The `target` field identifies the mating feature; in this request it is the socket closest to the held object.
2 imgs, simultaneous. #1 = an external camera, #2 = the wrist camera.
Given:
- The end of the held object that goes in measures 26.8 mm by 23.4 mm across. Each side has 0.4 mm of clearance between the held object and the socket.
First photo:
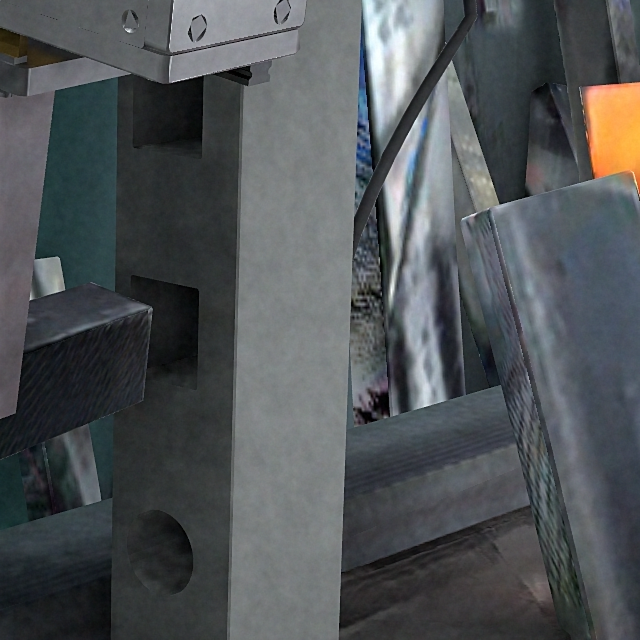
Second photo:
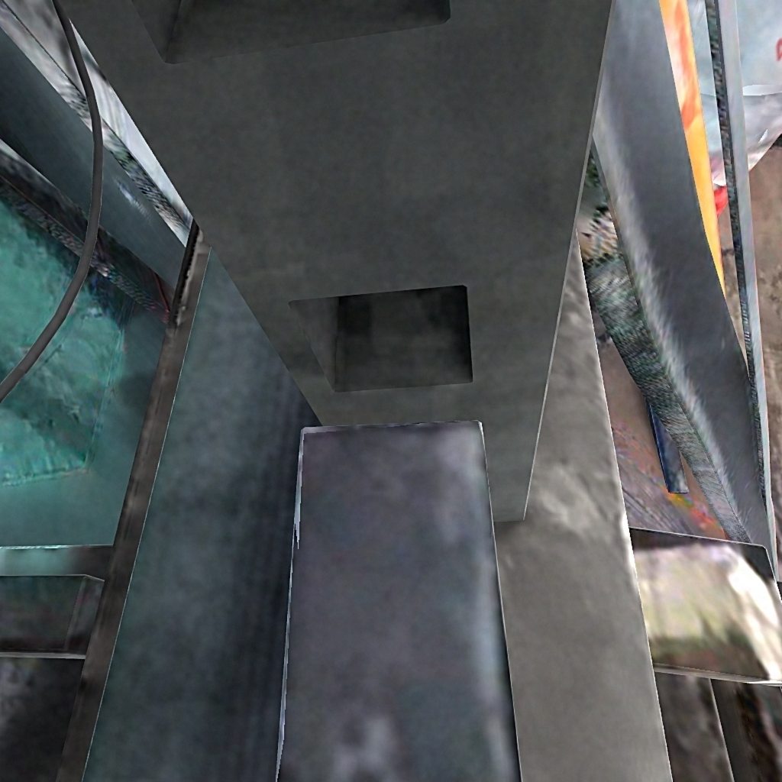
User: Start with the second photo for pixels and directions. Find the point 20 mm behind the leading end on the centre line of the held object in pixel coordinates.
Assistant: (392, 607)

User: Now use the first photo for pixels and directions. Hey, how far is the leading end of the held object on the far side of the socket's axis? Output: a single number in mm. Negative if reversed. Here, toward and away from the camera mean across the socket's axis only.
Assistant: -0.2

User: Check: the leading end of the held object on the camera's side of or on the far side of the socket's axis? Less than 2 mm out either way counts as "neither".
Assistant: neither

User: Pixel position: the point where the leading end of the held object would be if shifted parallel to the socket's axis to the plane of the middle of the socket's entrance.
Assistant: (163, 329)

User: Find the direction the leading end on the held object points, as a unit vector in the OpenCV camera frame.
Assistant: [0.61, -0.23, 0.76]

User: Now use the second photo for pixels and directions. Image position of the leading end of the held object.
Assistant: (390, 453)

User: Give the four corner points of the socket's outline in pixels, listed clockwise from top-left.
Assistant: (286, 301), (467, 284), (473, 382), (334, 392)

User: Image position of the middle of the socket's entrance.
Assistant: (390, 346)

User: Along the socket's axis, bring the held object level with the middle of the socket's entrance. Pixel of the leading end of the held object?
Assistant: (390, 344)

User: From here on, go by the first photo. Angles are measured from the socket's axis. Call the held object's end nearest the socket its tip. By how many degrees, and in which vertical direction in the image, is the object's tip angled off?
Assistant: 4° up

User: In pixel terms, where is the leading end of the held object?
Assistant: (118, 341)

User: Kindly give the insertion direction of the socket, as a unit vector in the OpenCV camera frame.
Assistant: [0.61, -0.16, 0.77]

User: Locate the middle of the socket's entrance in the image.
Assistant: (163, 332)

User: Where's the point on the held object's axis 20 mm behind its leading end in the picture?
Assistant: (65, 359)

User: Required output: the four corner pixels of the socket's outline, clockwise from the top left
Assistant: (130, 274), (199, 289), (197, 390), (129, 374)

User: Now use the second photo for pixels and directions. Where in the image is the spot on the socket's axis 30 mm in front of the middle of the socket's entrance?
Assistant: (390, 544)

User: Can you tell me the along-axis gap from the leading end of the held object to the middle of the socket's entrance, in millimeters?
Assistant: 17.7 mm

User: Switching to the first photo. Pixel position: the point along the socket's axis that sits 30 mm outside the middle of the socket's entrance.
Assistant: (85, 351)

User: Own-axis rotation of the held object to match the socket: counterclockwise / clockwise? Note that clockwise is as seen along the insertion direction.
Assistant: Counterclockwise

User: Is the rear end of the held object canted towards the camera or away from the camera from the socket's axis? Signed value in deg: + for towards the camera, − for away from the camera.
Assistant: -1

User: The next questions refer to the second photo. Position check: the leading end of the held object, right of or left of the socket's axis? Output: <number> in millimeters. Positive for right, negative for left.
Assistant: -0.1

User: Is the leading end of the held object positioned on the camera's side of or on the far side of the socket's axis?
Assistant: Camera's side

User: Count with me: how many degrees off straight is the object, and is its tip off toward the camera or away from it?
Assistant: 4 degrees, toward the camera.
